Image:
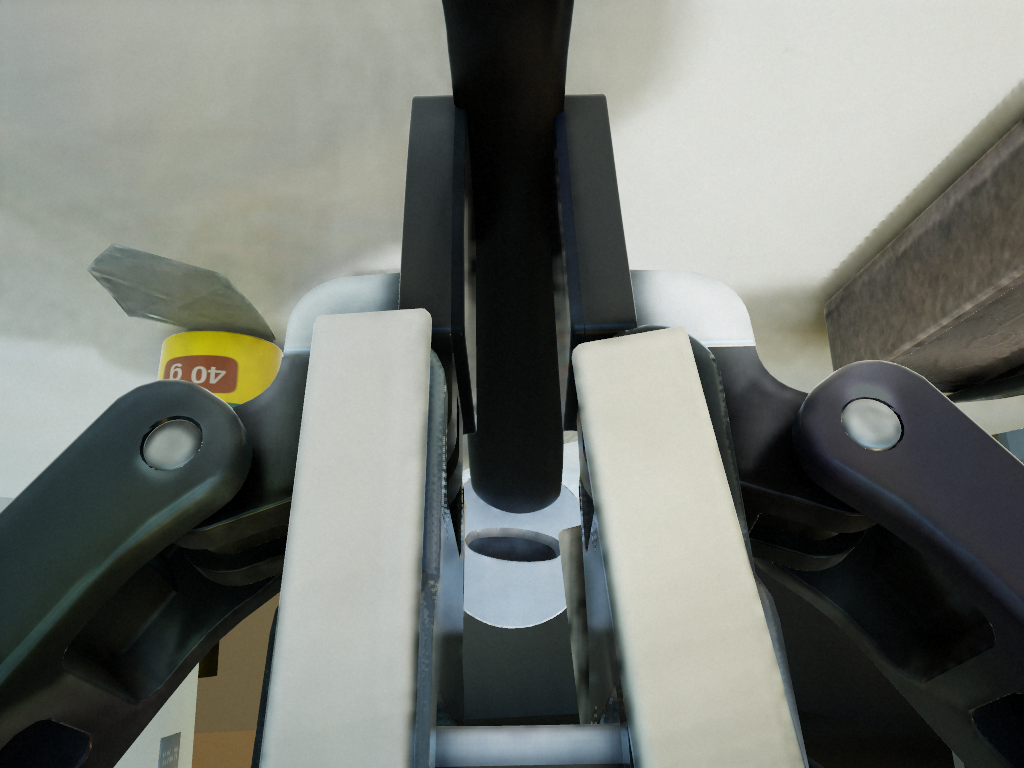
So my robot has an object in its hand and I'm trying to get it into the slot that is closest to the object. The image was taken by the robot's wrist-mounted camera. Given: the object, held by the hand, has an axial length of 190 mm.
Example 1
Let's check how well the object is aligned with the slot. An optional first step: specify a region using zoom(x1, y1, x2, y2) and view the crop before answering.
zoom(370, 270, 690, 590)
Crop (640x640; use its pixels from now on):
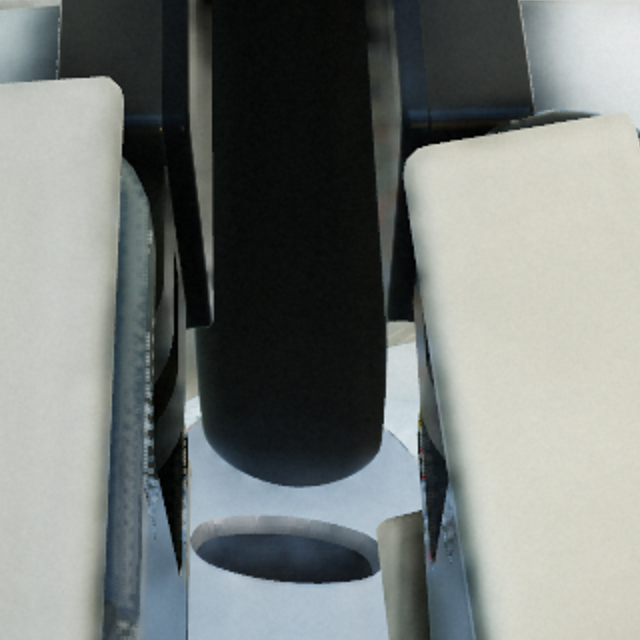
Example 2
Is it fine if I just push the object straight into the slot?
No. Tilt the object's rear end 20 deg down in the image, pivoting on its leading end. Move the object 0.6 cm down in the image. Then slide it straight in.
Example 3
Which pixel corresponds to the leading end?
x=291, y=478
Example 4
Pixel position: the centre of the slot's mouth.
x=287, y=549
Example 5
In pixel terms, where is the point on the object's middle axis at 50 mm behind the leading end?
x=294, y=203
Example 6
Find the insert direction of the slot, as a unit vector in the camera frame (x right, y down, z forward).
[-0.02, 0.29, 0.96]
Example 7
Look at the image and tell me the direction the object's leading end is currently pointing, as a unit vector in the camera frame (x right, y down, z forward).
[0.00, 0.60, 0.80]
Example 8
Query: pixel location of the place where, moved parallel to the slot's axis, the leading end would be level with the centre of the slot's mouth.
x=288, y=493
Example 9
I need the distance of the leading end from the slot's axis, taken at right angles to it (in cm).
0.6 cm
